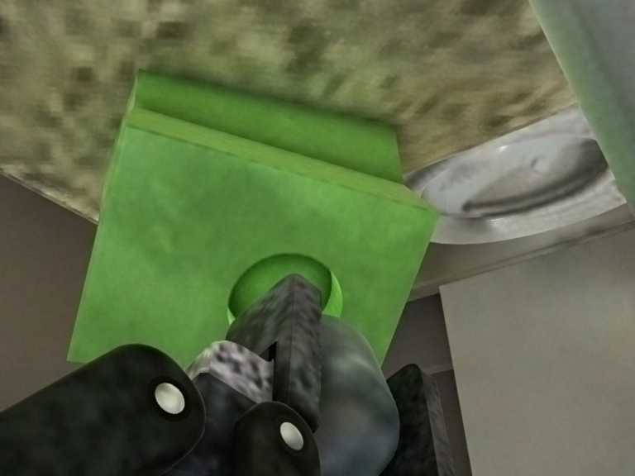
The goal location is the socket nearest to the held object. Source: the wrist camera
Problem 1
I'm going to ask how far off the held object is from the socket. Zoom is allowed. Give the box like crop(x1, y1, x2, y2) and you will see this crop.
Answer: crop(150, 166, 460, 476)
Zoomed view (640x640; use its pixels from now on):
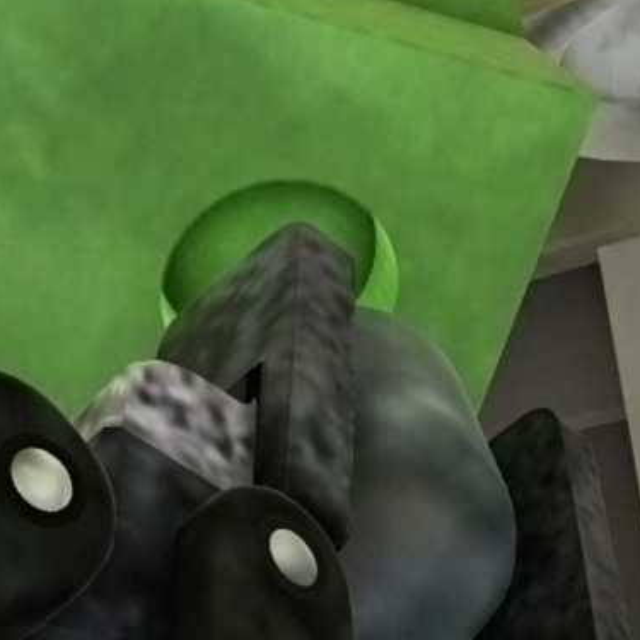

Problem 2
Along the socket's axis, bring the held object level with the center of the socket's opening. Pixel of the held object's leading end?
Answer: (270, 273)

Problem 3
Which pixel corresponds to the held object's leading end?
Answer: (324, 434)

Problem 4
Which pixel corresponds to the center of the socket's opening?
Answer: (281, 290)

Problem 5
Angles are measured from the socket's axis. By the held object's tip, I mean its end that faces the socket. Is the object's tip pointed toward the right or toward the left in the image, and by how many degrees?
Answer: Toward the right, 4°

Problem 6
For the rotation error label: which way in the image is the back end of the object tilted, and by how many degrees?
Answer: Left, 4°

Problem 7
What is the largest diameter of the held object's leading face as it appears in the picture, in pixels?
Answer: 292

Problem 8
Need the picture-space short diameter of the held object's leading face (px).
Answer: 248

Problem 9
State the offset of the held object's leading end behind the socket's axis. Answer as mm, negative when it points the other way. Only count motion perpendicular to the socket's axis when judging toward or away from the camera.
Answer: -3.0

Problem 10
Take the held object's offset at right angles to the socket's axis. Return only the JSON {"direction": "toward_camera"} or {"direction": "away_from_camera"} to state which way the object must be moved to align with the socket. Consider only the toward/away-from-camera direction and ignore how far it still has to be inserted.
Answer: {"direction": "away_from_camera"}

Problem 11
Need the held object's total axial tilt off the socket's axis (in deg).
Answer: 4
